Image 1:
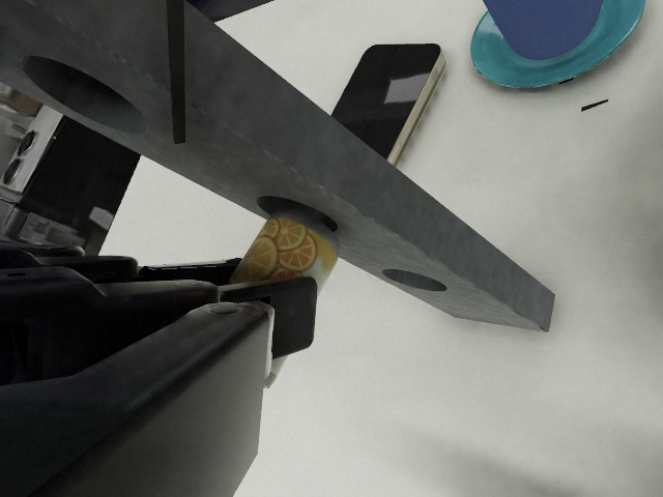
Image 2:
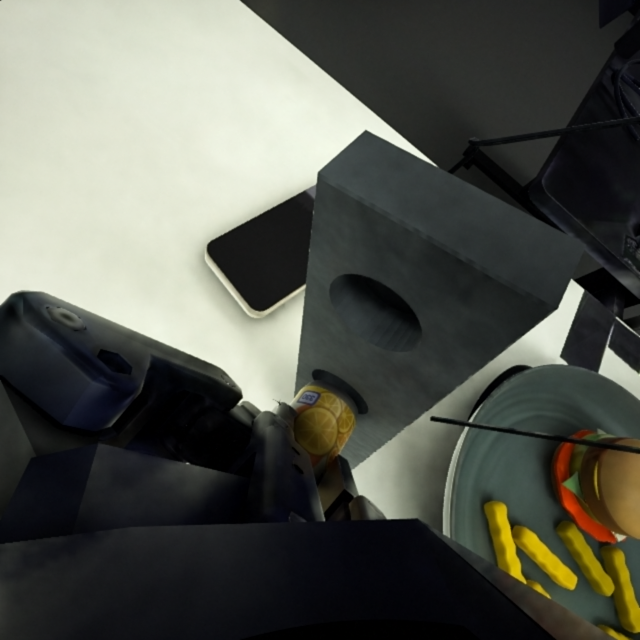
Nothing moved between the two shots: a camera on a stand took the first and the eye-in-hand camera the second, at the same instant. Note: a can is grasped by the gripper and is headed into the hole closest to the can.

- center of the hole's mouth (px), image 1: (297, 215)
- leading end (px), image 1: (307, 232)
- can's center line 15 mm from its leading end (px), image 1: (286, 268)
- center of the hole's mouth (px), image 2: (339, 392)
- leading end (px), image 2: (331, 402)
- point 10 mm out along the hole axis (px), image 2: (325, 410)
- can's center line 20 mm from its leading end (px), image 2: (307, 437)
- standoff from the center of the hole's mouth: 0.35 cm
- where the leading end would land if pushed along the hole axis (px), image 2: (336, 396)
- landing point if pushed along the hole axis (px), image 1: (310, 223)
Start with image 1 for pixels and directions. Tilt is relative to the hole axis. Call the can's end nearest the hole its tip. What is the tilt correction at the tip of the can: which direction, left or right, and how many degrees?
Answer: Left, 10°
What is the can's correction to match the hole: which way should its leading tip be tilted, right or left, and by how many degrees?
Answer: Left, 10 degrees
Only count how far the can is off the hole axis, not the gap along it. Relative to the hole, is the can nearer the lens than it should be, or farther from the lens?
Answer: Farther
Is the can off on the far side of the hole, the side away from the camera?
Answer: Yes
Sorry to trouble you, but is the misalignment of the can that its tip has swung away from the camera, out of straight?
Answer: Yes
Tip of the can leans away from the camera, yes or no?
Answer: Yes
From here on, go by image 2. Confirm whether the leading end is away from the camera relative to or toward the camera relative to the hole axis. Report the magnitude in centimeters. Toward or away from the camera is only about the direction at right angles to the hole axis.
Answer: away, 0.65 cm
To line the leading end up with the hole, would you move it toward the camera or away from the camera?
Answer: toward
